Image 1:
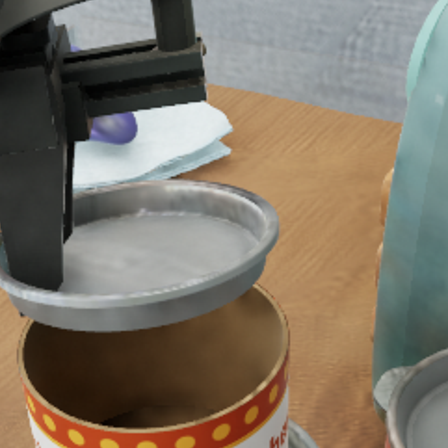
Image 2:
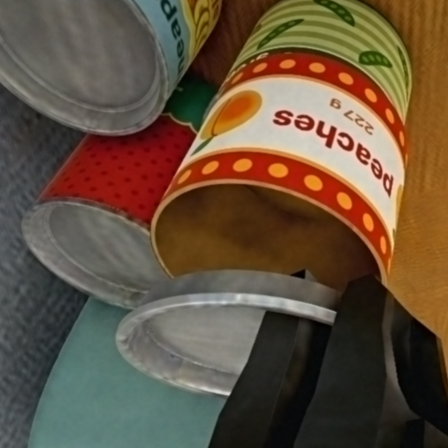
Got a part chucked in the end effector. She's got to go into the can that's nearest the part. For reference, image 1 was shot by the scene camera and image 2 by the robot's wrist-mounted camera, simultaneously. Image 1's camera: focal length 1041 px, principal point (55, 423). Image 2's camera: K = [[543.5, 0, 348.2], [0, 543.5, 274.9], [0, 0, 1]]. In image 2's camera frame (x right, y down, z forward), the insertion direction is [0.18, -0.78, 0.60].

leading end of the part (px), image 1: (134, 269)
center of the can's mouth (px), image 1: (150, 339)
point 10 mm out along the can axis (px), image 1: (147, 306)
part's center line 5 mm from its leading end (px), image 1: (132, 250)
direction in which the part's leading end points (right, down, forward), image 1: [0.15, 0.83, 0.53]
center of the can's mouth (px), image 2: (268, 269)
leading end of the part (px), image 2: (262, 330)
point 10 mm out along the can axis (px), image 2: (258, 299)
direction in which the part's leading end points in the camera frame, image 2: [0.05, -0.86, 0.50]
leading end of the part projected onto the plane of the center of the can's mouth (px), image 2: (281, 273)
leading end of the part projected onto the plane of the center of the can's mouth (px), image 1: (141, 332)
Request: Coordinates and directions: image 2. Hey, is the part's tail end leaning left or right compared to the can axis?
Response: right
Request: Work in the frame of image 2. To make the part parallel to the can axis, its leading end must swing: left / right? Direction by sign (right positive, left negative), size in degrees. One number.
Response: +9
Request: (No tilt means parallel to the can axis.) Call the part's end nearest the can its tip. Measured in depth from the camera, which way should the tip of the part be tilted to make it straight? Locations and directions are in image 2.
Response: Away from the camera
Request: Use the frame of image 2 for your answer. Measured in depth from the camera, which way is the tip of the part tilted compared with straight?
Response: Toward the camera
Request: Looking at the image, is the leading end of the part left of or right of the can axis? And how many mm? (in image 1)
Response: left, 2.0 mm
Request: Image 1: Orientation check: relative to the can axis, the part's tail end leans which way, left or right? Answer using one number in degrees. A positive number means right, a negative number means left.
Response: -1
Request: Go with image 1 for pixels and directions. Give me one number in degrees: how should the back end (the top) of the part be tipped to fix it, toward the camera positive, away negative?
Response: +11°
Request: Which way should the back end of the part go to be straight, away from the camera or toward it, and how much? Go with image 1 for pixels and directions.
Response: Toward the camera, 11 degrees.
